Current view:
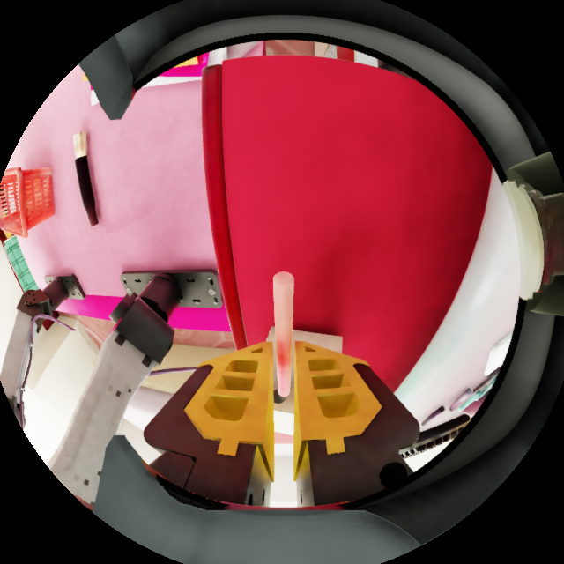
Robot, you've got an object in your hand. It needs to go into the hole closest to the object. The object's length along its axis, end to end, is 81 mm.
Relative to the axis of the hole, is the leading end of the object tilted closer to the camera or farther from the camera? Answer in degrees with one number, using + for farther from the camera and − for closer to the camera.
-1

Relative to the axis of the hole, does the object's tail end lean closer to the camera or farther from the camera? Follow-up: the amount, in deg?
1° farther

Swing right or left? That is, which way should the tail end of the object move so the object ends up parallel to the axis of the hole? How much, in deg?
0°

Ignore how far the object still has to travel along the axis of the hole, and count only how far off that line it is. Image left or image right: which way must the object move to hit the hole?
Image left
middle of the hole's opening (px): (278, 396)
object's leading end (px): (284, 391)
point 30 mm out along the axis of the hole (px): (276, 373)
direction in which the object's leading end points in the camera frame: [0.01, 0.84, 0.54]
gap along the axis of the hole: 6 mm
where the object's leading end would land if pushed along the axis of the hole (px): (284, 395)
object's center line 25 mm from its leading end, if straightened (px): (284, 371)
